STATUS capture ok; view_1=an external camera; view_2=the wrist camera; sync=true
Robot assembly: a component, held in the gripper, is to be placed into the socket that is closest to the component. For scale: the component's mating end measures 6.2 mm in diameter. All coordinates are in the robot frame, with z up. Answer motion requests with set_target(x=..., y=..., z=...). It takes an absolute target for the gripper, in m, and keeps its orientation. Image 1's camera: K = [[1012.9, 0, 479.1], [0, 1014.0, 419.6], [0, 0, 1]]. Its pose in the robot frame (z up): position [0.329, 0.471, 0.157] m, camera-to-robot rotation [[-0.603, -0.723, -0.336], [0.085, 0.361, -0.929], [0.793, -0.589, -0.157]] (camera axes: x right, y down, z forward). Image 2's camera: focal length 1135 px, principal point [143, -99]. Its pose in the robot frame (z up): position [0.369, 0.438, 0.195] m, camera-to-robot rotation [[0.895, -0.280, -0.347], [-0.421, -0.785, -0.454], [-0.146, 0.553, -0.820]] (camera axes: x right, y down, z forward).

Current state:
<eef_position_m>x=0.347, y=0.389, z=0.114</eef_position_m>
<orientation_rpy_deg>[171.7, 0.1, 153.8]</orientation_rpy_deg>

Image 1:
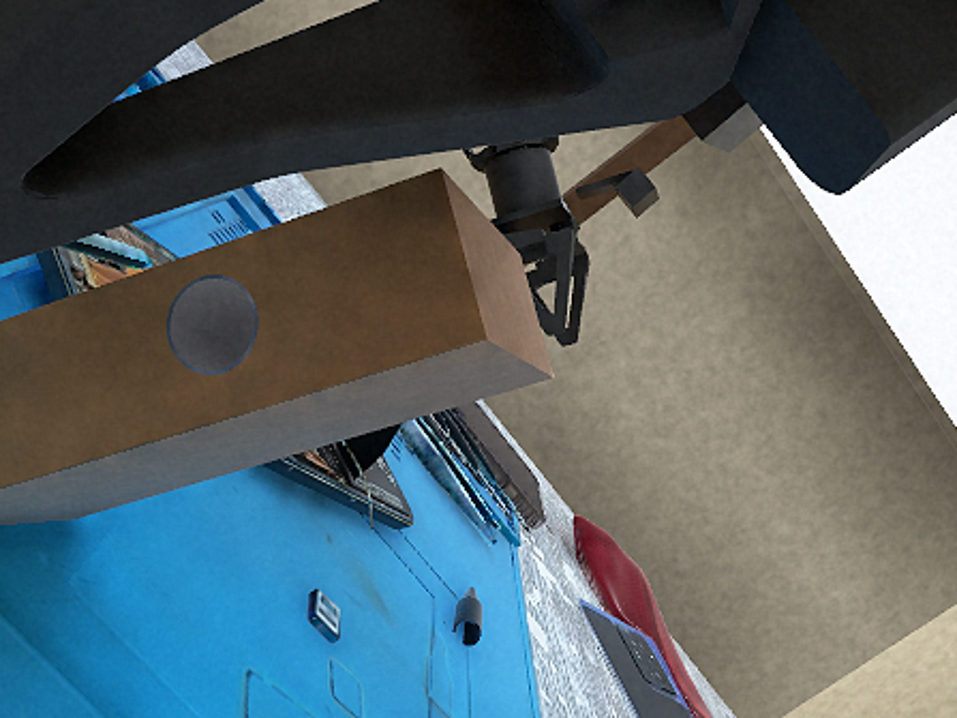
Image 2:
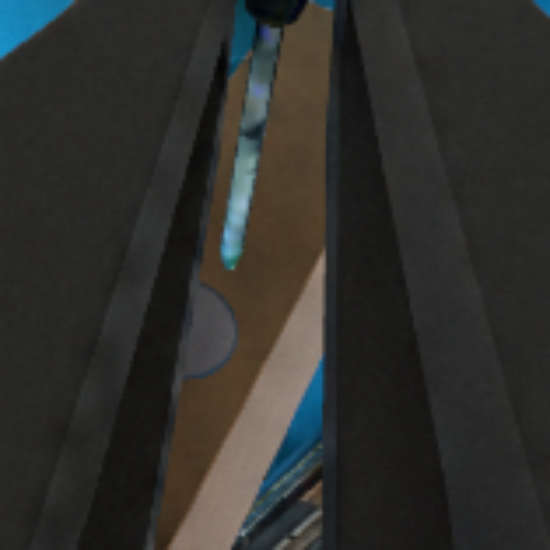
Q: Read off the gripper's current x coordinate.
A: 0.347
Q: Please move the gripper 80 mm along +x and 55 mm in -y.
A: set_target(x=0.427, y=0.334, z=0.114)
